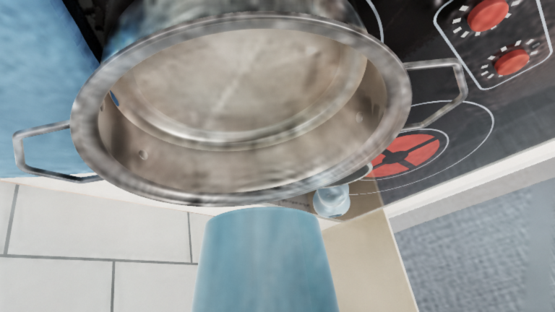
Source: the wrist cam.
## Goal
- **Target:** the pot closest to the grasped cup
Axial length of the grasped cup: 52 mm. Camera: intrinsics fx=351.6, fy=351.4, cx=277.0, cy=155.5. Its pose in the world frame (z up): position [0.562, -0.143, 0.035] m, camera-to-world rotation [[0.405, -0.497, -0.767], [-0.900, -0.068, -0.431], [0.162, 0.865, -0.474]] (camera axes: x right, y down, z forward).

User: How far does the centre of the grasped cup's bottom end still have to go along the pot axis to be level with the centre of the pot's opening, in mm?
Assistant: 26.7 mm
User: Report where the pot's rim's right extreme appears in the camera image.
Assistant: (390, 124)
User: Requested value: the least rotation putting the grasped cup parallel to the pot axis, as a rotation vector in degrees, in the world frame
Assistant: [6, 3, 0]
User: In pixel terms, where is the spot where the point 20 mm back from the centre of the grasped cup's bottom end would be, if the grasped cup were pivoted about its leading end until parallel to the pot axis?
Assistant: (273, 301)
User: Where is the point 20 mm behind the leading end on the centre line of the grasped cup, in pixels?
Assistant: (264, 303)
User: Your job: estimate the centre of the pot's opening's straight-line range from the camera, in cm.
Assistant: 11.1 cm
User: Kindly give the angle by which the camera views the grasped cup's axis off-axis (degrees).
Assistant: 73°
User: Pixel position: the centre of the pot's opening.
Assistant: (247, 144)
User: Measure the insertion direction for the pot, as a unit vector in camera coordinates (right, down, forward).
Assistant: [-0.16, -0.87, 0.47]
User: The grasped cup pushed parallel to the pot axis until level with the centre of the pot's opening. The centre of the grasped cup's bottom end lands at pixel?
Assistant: (250, 145)
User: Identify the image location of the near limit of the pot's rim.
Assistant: (229, 23)
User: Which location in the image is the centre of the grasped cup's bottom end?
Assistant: (262, 226)
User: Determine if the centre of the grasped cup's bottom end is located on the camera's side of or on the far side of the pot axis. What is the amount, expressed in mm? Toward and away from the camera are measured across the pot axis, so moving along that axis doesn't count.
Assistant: Far side, 0.7 mm
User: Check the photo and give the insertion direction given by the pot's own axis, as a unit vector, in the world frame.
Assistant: [0.00, 0.00, -1.00]
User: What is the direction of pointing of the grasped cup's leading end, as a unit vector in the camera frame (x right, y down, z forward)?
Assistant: [-0.06, -0.88, 0.48]
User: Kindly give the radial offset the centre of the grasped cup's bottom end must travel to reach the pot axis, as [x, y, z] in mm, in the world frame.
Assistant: [0.3, 1.1, 0.0]
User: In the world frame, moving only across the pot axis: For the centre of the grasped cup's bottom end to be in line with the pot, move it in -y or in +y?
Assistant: +y
